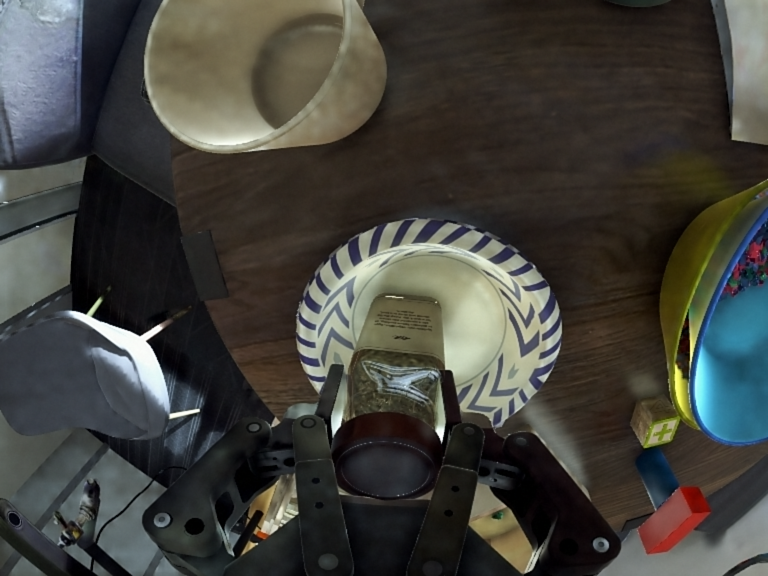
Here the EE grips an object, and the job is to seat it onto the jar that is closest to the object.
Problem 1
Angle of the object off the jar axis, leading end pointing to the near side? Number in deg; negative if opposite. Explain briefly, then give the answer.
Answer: Leading end at (386, 449)
10 mm back along its center line: (385, 469)
If it were straight, that would be at (383, 468)
The difference has a component of 0.7 px to the far side
At about 1.66 px/mm, that's 0.7 / 1.66 = 0.4 mm
Its back end leans asin(0.4 / 10) = 2° that way, so its leading end points to the near side
Final answer: +2

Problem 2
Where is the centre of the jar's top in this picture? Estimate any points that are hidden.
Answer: (387, 439)

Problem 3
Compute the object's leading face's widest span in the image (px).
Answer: 109

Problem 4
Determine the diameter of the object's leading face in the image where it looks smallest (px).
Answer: 69

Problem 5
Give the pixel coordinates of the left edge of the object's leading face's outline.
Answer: (331, 442)

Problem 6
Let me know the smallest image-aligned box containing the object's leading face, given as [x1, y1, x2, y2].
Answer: [332, 410, 441, 480]

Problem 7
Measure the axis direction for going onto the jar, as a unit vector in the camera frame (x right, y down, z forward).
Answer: [0.12, -0.38, 0.92]

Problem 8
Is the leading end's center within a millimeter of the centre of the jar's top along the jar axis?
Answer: No

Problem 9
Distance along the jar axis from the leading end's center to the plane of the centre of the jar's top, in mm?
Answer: 6.2 mm

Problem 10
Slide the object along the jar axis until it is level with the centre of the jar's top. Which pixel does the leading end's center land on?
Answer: (388, 438)

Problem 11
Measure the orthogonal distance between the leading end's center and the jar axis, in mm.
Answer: 0.5
